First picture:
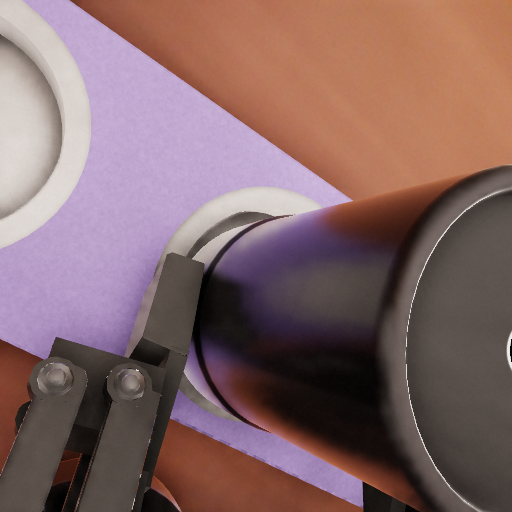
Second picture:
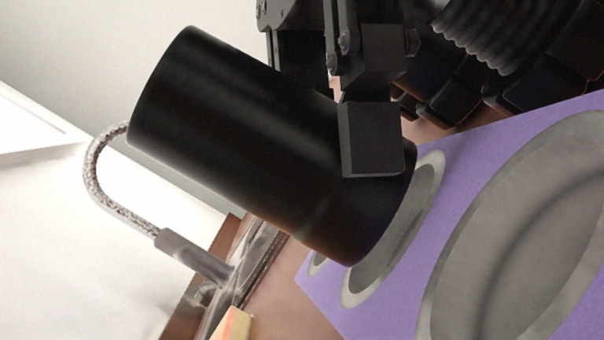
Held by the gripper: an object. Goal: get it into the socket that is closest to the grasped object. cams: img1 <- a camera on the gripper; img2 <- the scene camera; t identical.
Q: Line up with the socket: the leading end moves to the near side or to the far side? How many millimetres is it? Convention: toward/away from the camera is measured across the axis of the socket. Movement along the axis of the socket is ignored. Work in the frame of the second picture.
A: Far side, 1.5 mm
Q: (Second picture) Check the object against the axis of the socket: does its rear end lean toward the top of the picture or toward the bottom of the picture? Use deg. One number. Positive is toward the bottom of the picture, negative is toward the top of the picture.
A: 3
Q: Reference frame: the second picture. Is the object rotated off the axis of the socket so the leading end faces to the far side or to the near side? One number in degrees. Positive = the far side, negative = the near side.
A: 2
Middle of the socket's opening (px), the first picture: (267, 304)
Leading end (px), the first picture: (263, 319)
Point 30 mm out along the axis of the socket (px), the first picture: (328, 318)
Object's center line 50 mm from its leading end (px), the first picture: (398, 334)
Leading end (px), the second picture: (379, 204)
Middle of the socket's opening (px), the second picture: (389, 227)
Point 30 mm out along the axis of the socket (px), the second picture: (307, 176)
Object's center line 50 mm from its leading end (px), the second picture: (234, 125)
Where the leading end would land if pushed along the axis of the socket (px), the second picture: (397, 216)
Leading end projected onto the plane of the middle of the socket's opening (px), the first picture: (252, 315)
